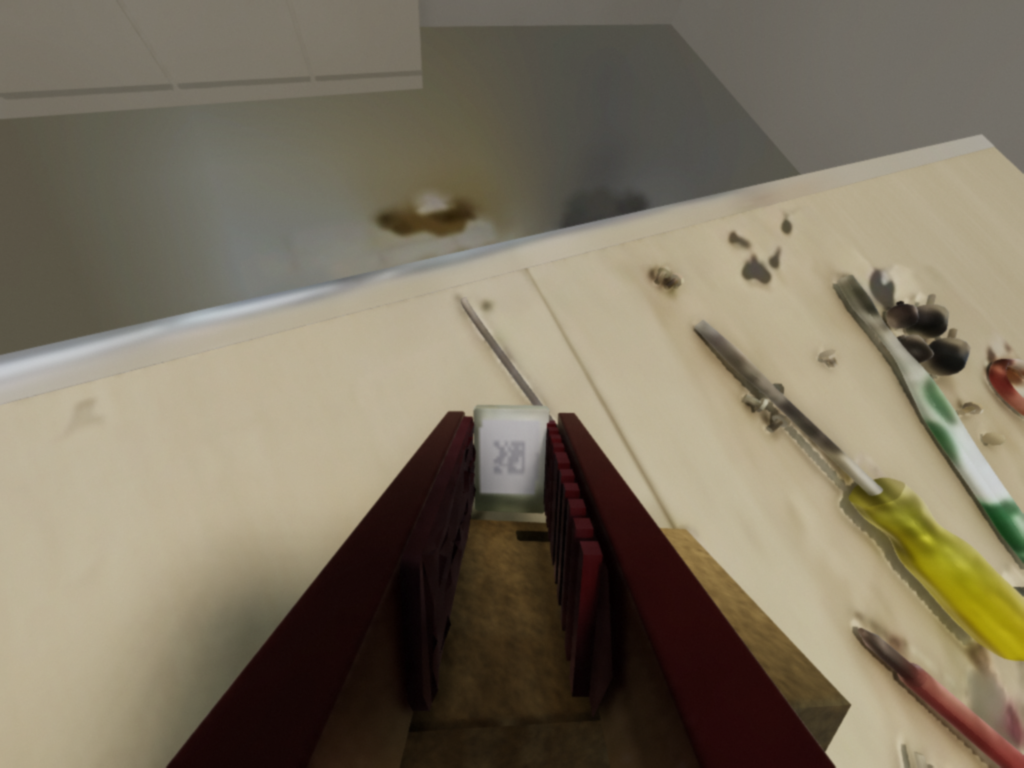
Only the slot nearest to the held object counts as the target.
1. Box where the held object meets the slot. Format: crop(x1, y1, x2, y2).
crop(310, 390, 590, 670)
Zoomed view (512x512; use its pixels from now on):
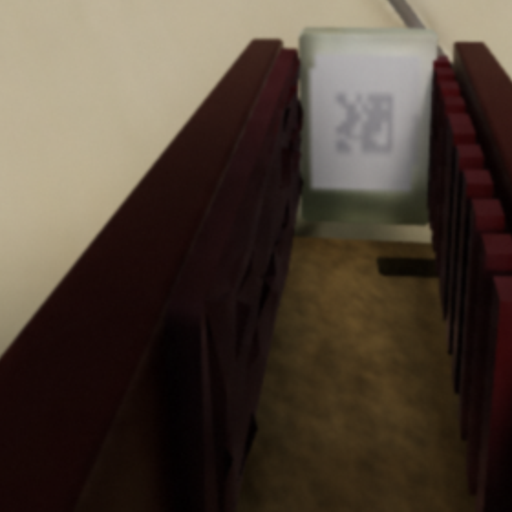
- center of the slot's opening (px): (439, 268)
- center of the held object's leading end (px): (365, 219)
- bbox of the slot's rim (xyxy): [375, 256, 503, 280]
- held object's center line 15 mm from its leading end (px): (367, 112)
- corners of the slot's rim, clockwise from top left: (375, 256), (494, 261), (503, 280), (379, 275)
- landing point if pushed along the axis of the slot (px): (356, 268)

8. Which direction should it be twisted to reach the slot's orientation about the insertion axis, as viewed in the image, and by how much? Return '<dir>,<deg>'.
counterclockwise,9

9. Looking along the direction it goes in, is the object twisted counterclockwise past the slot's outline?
No.

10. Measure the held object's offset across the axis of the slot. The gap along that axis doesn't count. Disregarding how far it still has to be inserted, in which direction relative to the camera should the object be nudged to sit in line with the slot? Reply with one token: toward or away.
away

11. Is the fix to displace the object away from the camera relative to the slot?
Yes

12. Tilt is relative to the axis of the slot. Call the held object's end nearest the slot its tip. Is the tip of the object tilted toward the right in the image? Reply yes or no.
yes

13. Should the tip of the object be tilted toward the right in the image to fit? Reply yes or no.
no

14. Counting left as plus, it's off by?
10.9 mm

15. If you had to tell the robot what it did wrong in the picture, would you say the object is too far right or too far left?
I'd say it's too far left.
